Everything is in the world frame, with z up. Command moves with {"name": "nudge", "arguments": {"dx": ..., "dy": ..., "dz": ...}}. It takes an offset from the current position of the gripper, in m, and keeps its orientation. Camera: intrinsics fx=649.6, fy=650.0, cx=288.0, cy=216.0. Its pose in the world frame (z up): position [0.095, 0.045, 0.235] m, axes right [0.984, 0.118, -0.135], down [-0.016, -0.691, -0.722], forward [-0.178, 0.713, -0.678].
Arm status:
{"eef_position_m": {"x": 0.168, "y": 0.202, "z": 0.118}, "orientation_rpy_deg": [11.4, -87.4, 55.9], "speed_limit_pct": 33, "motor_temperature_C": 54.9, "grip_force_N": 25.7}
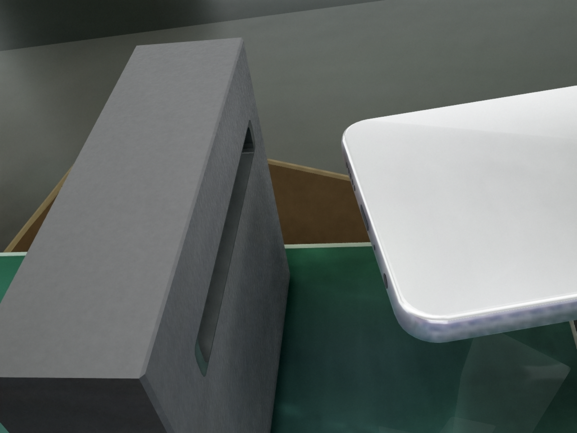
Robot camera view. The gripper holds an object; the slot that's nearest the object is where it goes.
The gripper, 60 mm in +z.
{"name": "nudge", "arguments": {"dx": 0.000, "dy": 0.000, "dz": 0.060}}
